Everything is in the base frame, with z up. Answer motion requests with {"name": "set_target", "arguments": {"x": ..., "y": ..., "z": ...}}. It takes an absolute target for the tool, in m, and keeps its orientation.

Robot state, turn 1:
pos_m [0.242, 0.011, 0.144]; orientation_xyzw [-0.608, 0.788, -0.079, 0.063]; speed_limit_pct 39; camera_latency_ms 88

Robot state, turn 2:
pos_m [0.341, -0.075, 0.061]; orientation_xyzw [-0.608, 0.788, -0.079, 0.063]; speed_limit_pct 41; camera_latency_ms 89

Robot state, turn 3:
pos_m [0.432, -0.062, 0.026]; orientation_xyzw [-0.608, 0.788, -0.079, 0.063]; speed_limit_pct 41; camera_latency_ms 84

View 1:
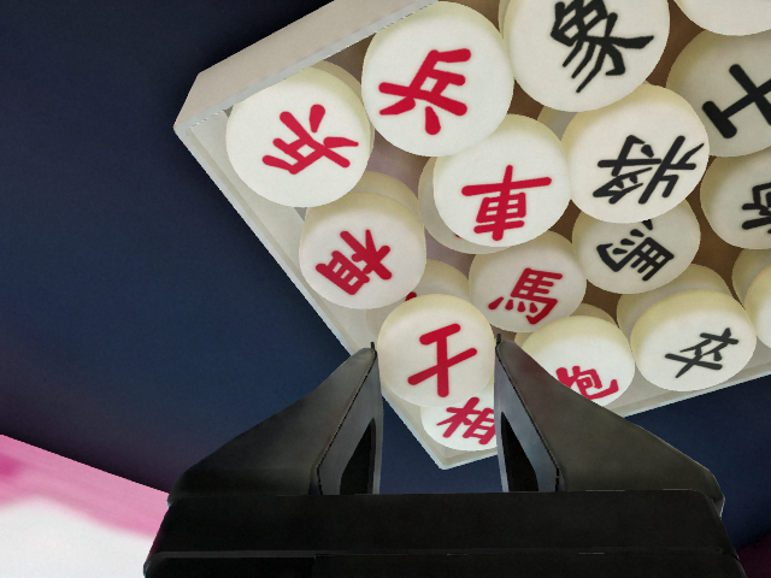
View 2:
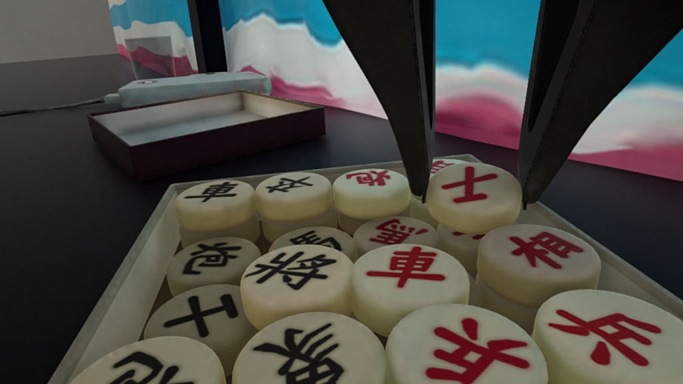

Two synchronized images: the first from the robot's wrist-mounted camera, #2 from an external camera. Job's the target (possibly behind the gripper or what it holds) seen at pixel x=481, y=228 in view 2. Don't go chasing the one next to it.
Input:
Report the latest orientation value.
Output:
[-0.608, 0.788, -0.079, 0.063]

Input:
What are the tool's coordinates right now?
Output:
[0.432, -0.062, 0.026]
